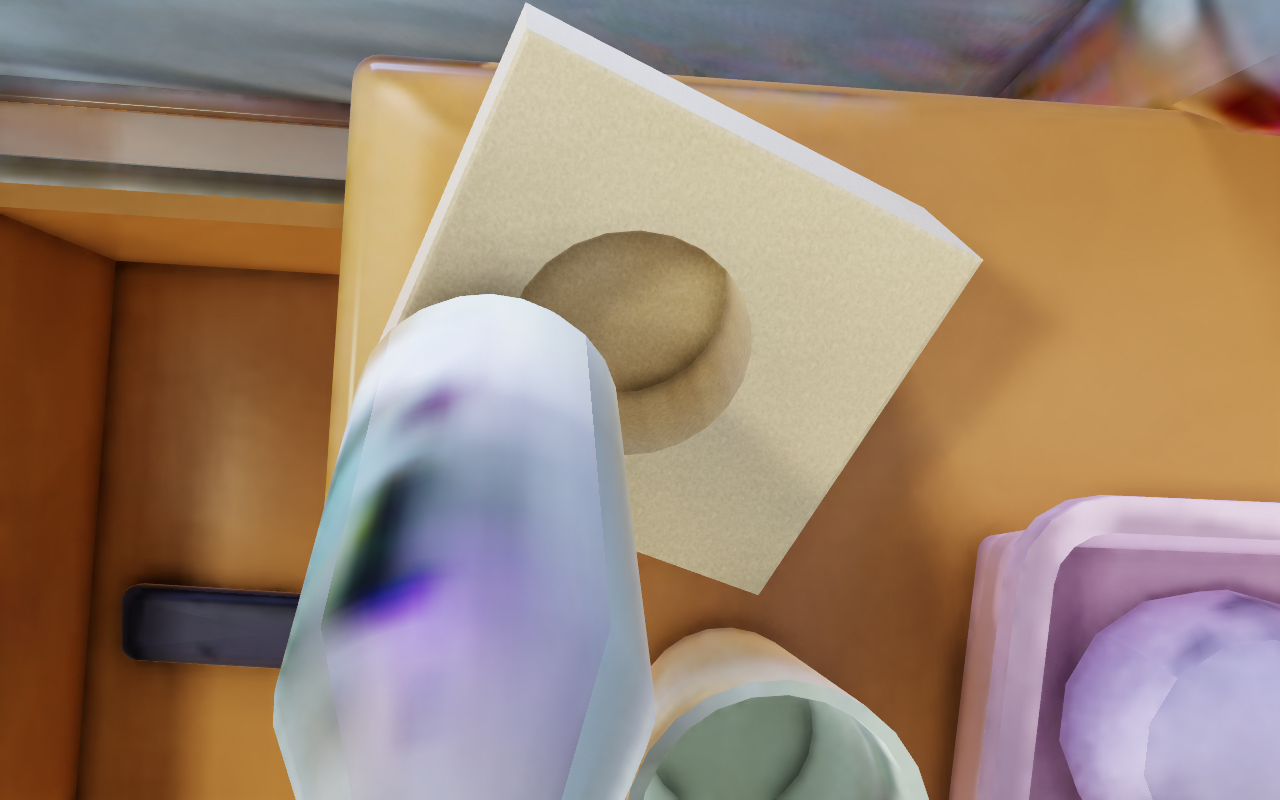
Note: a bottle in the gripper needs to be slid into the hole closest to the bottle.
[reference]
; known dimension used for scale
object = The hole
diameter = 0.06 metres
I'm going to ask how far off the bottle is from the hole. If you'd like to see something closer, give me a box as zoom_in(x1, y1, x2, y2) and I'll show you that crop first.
zoom_in(0, 20, 780, 800)
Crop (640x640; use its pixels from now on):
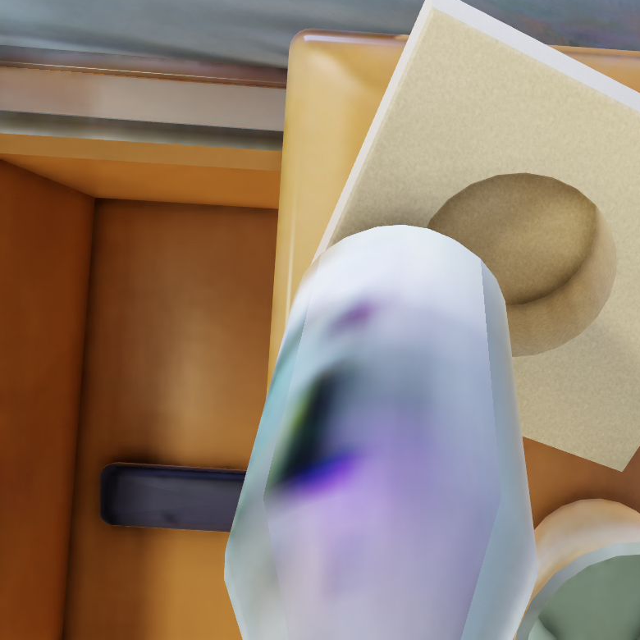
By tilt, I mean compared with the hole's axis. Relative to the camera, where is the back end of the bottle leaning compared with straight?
Away from the camera
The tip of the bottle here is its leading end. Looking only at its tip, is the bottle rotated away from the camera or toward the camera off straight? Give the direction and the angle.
Toward the camera, 5.1°
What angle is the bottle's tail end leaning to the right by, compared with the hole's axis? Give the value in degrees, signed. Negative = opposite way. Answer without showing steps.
-1.0
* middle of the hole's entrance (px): (517,270)
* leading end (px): (401,307)
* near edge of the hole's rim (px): (512,172)
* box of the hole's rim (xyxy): [415, 172, 616, 357]
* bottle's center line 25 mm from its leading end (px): (398,360)
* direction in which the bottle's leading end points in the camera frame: [-0.09, -0.54, 0.84]
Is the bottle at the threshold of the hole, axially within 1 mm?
no
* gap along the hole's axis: 20 mm
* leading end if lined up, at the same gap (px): (524,300)
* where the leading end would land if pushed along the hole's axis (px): (403,276)
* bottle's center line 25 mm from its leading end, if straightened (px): (399,353)
